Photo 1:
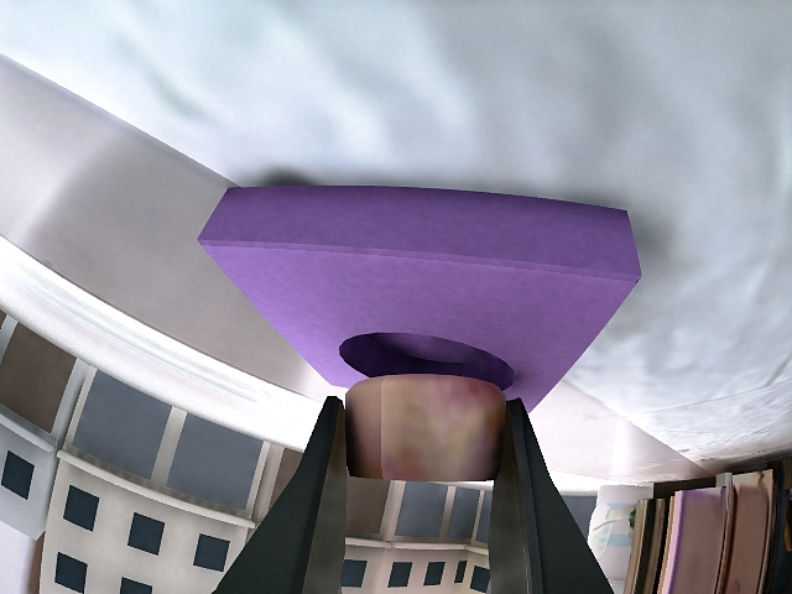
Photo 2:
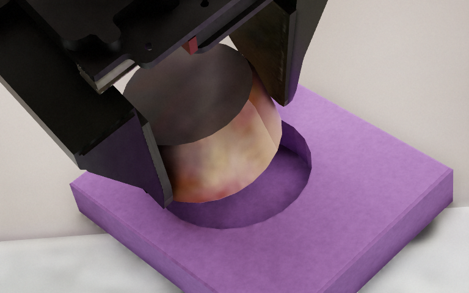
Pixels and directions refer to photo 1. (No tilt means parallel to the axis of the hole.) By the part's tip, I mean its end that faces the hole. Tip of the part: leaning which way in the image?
Left

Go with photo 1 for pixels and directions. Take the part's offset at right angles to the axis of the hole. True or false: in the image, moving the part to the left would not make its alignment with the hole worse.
True

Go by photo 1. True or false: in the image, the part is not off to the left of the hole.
True

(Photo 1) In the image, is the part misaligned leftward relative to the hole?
No

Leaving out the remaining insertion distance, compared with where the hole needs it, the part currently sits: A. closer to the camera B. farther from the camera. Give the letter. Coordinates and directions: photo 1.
B

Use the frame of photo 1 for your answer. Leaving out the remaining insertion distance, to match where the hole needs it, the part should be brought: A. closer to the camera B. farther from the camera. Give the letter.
A

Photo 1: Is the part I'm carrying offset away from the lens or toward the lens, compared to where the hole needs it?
It's offset away from the lens.
